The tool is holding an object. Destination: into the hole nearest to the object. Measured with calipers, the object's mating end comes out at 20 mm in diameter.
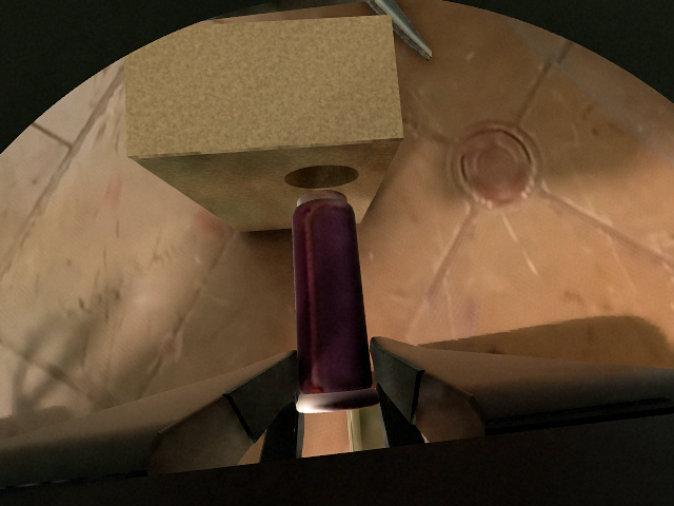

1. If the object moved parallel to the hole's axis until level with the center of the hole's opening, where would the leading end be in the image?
[320, 177]
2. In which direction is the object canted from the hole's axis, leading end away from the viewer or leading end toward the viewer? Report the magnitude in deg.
Away, 12°
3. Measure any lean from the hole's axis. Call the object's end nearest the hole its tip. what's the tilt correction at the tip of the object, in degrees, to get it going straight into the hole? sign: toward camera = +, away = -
+12°
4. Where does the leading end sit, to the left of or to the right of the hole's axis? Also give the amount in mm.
0 mm
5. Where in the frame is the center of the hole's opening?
[321, 177]
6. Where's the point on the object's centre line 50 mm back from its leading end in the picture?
[334, 362]
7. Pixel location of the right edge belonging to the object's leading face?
[347, 199]
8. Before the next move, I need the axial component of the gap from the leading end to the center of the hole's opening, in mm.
8 mm
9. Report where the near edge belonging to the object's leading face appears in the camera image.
[321, 188]
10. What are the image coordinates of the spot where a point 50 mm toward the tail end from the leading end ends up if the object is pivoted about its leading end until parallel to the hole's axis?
[334, 359]
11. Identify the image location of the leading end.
[322, 200]
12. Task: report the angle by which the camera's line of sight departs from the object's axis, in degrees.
64°
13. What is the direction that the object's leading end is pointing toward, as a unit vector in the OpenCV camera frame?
[-0.08, -0.95, 0.31]
